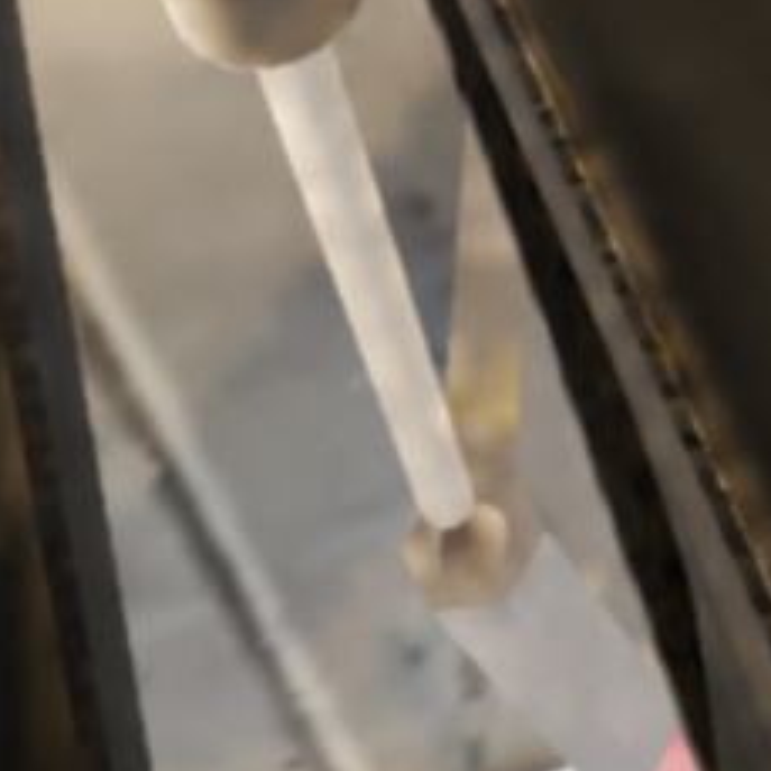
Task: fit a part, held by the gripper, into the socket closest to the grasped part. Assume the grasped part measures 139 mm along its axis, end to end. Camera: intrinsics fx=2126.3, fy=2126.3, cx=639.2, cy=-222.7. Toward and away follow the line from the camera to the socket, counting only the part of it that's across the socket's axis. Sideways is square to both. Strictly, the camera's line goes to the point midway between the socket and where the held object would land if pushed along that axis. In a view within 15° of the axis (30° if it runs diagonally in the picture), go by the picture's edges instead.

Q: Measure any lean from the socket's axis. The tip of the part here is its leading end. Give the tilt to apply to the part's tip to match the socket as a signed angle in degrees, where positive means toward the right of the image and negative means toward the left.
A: +7°

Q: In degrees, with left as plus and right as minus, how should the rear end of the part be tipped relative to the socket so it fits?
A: +7°

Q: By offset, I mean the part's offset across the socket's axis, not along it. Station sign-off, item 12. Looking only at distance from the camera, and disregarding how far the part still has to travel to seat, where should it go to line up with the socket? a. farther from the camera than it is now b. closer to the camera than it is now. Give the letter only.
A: a

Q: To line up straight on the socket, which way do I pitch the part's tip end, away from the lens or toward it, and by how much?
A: Toward the lens, 12°

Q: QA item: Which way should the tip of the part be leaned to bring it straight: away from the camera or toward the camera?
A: The tip should be leaned 12° toward the camera.
